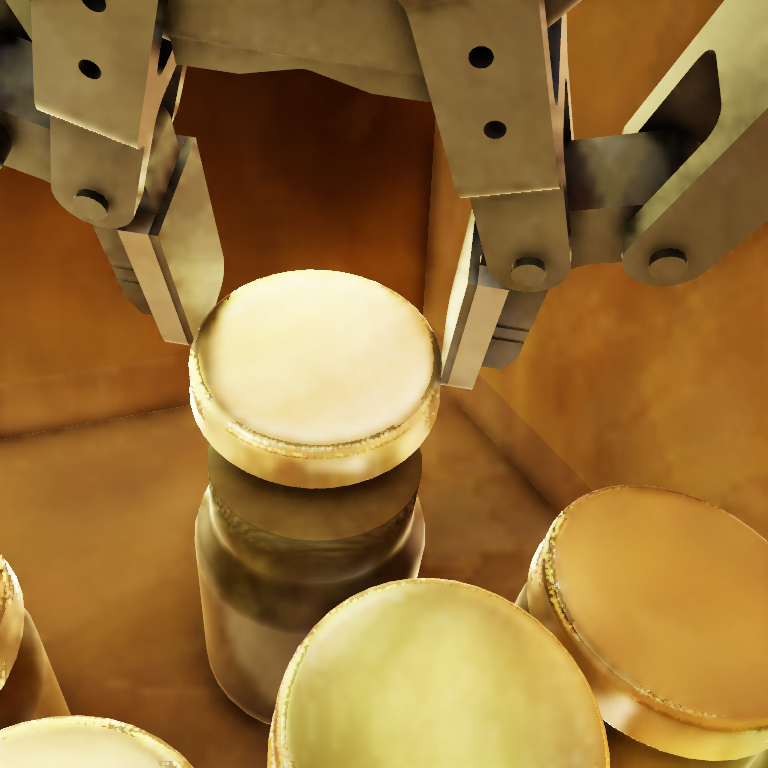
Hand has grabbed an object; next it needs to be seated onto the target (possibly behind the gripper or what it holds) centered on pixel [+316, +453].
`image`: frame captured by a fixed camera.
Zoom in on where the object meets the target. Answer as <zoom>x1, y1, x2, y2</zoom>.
<zoom>110, 280, 460, 630</zoom>
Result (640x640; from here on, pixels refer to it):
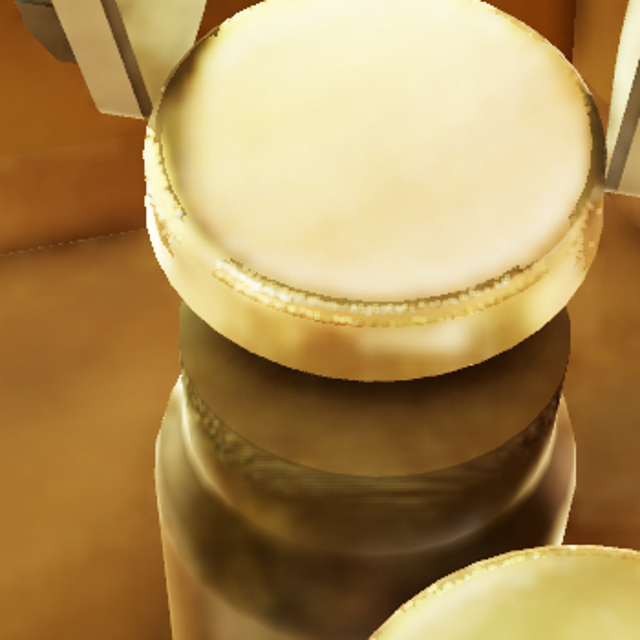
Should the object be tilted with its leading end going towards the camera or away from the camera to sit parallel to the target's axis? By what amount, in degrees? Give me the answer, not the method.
9 degrees towards
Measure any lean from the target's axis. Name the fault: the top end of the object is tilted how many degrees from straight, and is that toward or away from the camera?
9 degrees toward the camera
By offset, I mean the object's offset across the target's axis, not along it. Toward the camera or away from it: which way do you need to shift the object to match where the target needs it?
Toward
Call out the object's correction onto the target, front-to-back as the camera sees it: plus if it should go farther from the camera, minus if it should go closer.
-11.7 mm
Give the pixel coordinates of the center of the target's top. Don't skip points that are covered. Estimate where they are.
[378, 316]
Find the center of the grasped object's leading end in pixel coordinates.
[378, 191]
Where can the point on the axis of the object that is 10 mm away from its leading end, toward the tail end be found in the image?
[380, 131]
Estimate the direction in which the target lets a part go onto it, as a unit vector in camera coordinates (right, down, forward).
[-0.11, 0.75, 0.65]
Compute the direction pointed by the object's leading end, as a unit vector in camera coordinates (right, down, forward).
[-0.09, 0.64, 0.76]
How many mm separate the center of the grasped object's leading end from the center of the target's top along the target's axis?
8.2 mm
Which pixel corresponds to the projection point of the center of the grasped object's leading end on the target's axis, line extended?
[381, 263]
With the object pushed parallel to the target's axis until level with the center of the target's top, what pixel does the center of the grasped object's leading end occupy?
[375, 243]
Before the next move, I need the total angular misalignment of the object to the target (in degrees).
9
